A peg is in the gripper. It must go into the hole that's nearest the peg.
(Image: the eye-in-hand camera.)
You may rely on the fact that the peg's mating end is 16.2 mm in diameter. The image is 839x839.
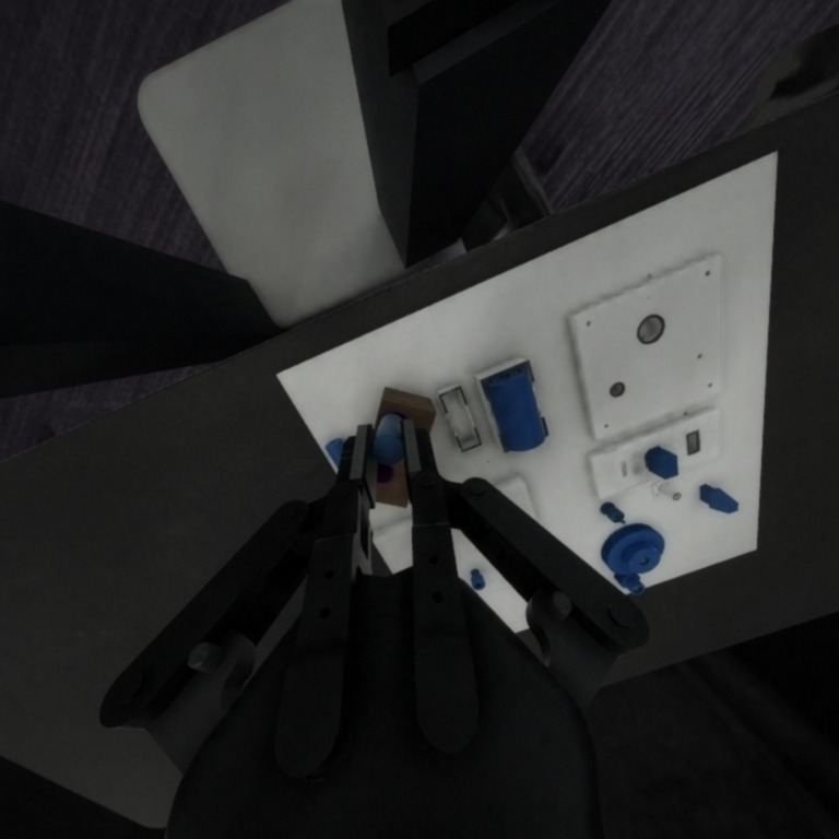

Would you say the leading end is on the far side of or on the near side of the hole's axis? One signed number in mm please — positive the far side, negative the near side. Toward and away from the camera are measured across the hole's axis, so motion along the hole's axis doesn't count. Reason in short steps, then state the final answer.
Leading end at x=392, y=425, hole at x=395, y=423
Gap along the axis ≈ 4.2 mm
Pushed straight in, it lands at x=392, y=423
Its miss has a component of 0.7 px to the near side
Scale that way ≈ 1.37 px/mm
Offset = 0.7 / 1.37 = 0.5 mm
Answer: -0.5

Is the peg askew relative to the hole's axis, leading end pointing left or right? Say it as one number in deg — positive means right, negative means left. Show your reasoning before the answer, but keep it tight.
Leading end at x=392, y=425
30 mm back along its center line: x=389, y=438
If it were straight, that would be at x=390, y=443
The difference has a component of 0.9 px left
At about 1.79 px/mm, that's 0.9 / 1.79 = 0.5 mm
Its rear end leans asin(0.5 / 30) = 1° that way, so its leading end points right
Answer: +1

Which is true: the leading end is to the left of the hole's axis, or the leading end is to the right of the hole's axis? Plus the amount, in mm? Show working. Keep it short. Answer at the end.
Leading end at x=392, y=425, hole at x=395, y=423
Gap along the axis ≈ 4.2 mm
Pushed straight in, it lands at x=392, y=423
Its miss has a component of 3.5 px left
Scale that way ≈ 1.46 px/mm
Offset = 3.5 / 1.46 = 2.4 mm
Answer: 2.4 mm left

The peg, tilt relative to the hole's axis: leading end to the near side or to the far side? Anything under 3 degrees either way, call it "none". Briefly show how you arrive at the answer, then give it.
If it were straight, the peg would be seen about 20° from end-on
It's seen about 15° from end-on
Its rear end leans 20 - 15 = 5° to the near side, so its leading end points to the far side
Answer: far side
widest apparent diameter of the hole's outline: 24 px
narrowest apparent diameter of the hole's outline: 23 px
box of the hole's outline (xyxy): [383, 412, 407, 435]
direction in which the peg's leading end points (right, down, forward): [-0.06, -0.23, 0.97]
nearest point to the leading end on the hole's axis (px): x=395, y=426
